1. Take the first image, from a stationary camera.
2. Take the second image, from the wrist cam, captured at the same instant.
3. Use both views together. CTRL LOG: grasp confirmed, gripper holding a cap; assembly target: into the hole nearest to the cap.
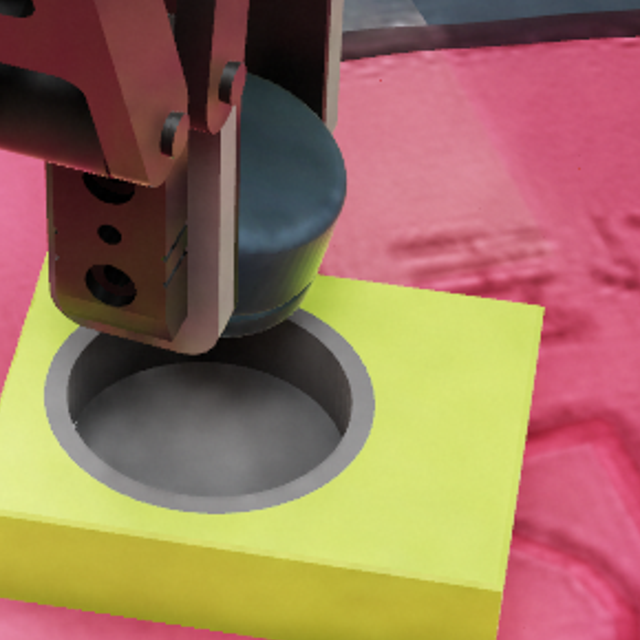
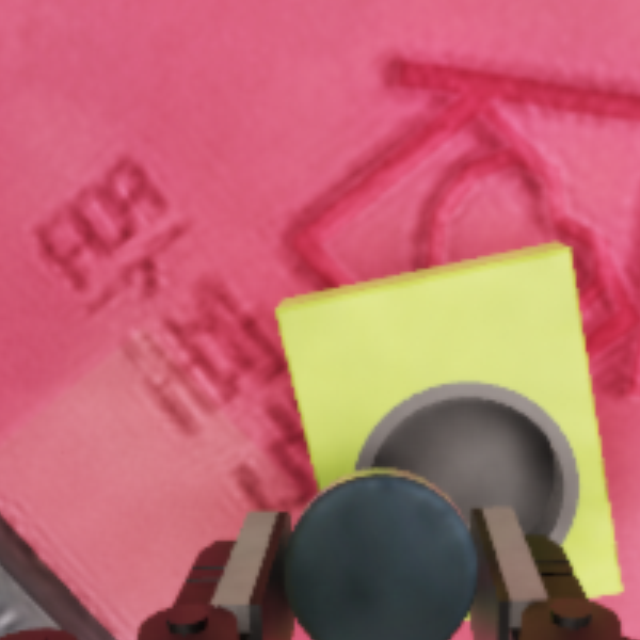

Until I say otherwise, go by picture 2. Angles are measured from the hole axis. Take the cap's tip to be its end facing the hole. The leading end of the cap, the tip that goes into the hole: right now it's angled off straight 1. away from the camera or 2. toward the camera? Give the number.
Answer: 1

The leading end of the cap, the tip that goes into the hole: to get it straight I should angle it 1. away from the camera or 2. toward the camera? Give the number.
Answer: 2

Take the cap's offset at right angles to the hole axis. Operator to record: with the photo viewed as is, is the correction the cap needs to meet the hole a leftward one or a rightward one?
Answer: Rightward

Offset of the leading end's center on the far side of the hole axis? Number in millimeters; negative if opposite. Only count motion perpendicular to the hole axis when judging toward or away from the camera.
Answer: 7.6

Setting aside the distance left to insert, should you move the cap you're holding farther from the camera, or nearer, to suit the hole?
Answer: Nearer

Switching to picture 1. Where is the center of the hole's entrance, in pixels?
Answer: [209, 396]

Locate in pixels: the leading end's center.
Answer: [192, 242]

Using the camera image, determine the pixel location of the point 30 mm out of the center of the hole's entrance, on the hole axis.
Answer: [219, 211]

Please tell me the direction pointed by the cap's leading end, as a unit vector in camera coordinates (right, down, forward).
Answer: [-0.27, 0.65, 0.71]

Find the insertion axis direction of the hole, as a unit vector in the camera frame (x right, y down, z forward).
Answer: [-0.03, 0.75, 0.66]

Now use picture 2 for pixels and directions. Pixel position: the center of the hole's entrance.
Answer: [465, 492]

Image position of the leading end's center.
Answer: [381, 558]

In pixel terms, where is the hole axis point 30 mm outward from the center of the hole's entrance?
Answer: [478, 556]

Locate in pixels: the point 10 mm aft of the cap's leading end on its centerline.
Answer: [381, 566]

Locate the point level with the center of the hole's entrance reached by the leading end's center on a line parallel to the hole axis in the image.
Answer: [382, 536]

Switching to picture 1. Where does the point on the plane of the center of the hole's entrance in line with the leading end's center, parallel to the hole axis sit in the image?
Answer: [189, 303]
